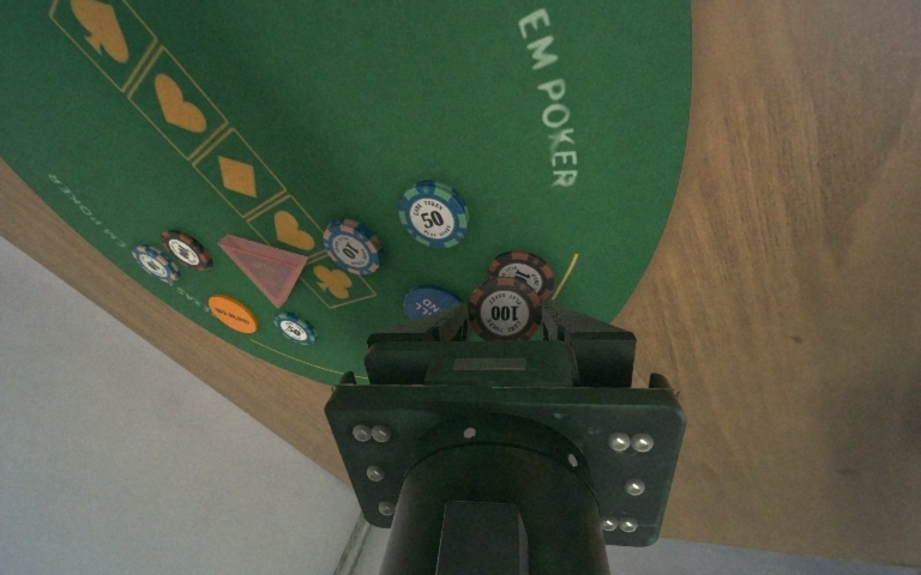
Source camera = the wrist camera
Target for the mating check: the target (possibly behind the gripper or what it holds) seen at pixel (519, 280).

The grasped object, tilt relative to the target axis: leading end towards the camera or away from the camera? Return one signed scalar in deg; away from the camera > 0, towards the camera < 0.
26
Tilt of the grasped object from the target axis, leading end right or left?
left
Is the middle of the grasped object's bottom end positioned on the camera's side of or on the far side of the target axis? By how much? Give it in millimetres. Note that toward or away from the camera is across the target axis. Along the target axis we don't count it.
0.7 mm to the far side
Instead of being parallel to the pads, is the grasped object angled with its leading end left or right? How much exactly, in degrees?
Can't tell exactly from this view: probably between 20 deg left and 25 deg right. A closer look or another angle would help.
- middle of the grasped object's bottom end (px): [504, 311]
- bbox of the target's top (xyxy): [486, 253, 554, 304]
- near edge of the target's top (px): [527, 254]
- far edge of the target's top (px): [512, 303]
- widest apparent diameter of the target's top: 69 px
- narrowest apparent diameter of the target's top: 50 px
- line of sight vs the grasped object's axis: 21 deg
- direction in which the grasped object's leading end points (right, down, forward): [0.14, -0.30, 0.94]
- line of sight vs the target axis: 42 deg
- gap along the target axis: 26.1 mm
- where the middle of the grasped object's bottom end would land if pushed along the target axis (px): [514, 280]
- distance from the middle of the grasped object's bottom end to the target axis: 3.2 mm
